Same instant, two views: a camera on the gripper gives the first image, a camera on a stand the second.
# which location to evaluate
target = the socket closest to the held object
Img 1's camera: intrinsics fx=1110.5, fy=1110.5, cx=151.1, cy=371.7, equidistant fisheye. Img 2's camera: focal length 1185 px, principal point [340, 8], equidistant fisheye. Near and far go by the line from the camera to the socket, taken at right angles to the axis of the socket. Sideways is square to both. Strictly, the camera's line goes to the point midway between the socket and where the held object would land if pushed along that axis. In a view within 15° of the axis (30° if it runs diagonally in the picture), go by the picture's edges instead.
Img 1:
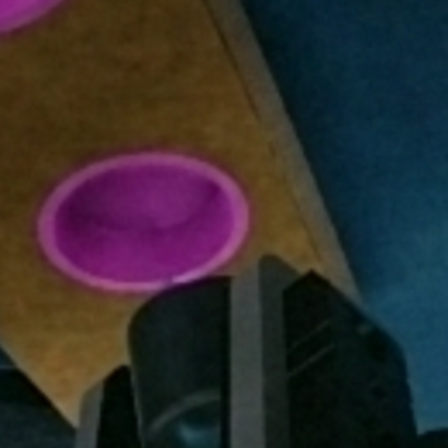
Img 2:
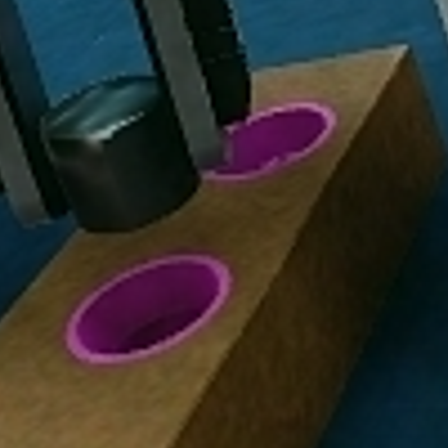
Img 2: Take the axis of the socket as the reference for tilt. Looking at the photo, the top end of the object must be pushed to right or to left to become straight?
left
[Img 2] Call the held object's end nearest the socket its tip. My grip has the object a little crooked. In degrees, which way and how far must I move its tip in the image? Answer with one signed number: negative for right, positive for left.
-3°
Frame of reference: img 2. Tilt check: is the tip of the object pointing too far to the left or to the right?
left
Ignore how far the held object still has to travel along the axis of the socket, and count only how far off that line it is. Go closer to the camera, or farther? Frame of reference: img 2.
Farther.
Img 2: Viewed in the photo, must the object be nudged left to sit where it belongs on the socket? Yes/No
Yes
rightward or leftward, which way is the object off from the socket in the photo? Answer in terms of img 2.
rightward
